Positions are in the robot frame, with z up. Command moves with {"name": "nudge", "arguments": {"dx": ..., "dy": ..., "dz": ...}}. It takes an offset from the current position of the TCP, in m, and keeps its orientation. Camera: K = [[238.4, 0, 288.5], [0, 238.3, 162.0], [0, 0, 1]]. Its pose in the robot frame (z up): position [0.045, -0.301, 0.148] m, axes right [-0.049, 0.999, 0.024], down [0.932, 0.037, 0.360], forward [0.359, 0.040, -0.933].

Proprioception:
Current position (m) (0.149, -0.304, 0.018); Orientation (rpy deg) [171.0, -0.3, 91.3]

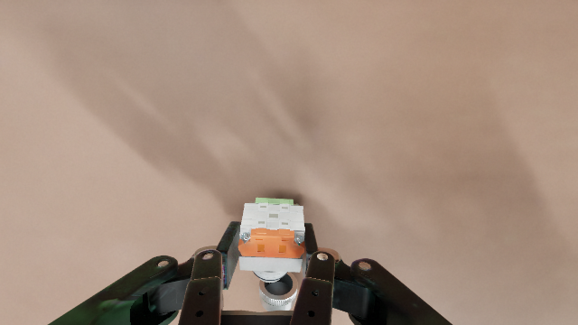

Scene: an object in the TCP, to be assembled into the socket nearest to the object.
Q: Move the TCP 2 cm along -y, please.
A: {"name": "nudge", "arguments": {"dx": 0.000, "dy": -0.020, "dz": 0.000}}

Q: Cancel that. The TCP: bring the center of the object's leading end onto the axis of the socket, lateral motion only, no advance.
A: {"name": "nudge", "arguments": {"dx": 0.000, "dy": 0.007, "dz": -0.002}}
